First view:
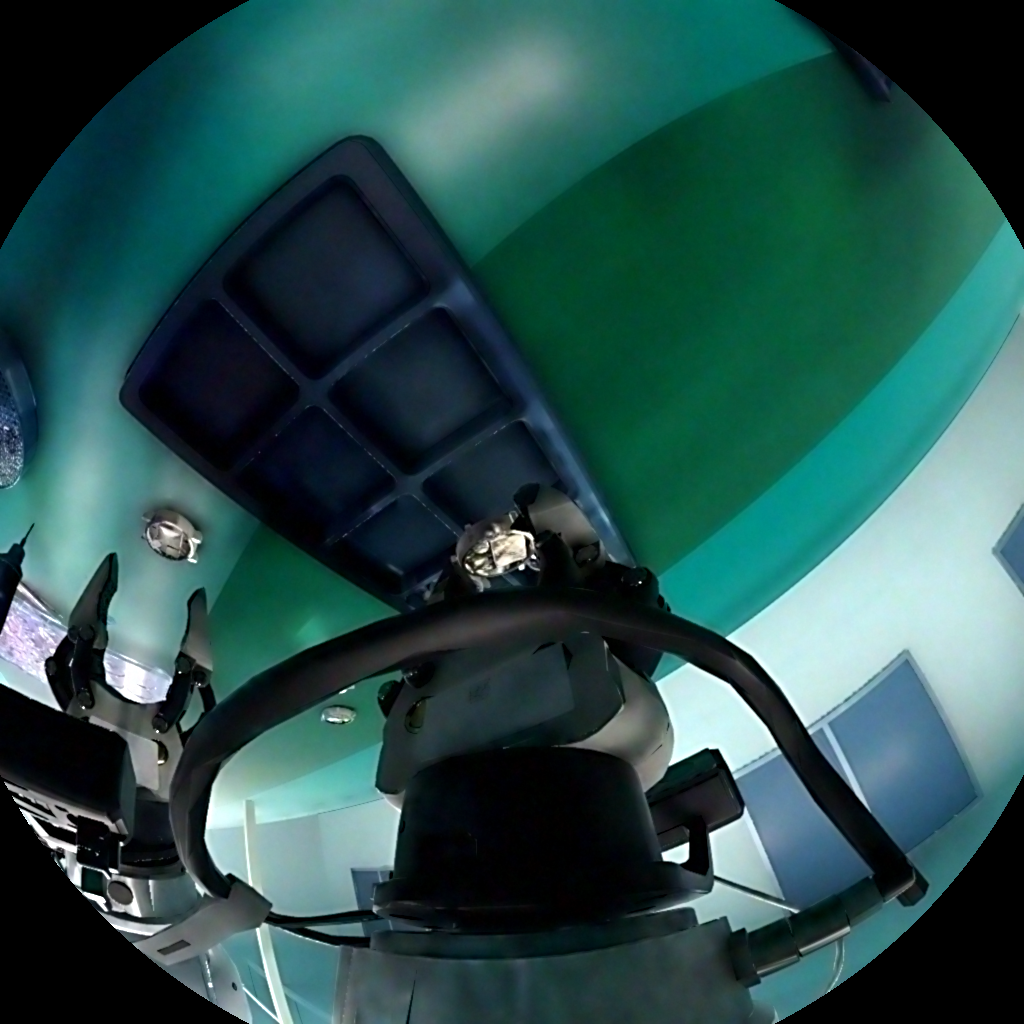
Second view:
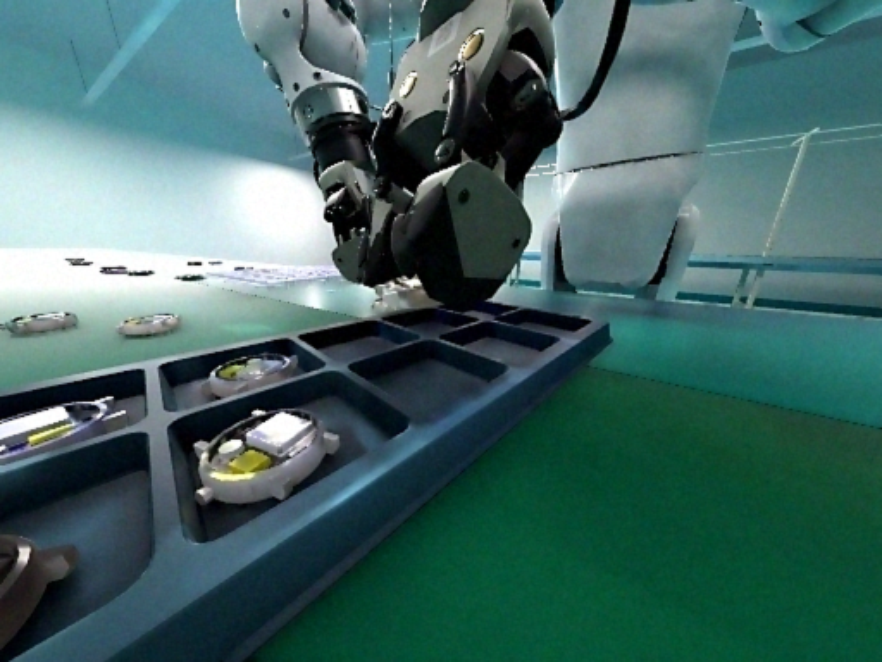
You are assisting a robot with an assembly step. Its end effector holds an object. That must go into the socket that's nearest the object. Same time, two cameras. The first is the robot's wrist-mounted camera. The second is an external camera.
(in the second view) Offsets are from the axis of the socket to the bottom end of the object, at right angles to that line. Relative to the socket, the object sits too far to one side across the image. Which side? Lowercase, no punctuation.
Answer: left

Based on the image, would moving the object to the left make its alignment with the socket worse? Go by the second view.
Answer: Yes

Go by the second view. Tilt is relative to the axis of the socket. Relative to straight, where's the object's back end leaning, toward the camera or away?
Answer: It's leaning toward the camera.

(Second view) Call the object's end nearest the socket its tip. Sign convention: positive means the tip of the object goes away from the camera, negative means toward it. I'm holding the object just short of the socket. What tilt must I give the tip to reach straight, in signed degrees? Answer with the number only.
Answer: -5

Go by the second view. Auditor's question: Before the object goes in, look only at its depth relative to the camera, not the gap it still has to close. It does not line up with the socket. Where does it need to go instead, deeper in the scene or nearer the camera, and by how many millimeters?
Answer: Nearer the camera, 10 mm

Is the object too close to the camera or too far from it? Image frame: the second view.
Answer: Too far

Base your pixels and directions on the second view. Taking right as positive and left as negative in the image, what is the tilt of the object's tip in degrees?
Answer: 7°

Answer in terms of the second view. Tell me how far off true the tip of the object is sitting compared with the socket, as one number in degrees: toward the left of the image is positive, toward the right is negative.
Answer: -7°

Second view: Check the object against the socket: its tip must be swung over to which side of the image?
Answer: Left
